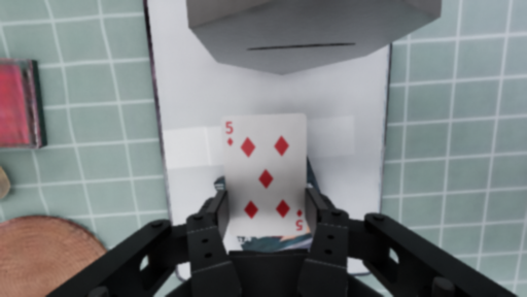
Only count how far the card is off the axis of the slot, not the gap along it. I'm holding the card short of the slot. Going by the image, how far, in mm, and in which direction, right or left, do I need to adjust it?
23 mm, right

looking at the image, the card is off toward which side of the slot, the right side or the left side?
the left side

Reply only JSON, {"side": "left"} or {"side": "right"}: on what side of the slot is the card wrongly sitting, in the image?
{"side": "left"}

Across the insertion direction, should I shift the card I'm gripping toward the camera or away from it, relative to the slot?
I should shift it toward the camera.

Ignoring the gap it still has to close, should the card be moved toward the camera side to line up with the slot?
Yes

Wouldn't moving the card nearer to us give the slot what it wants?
Yes
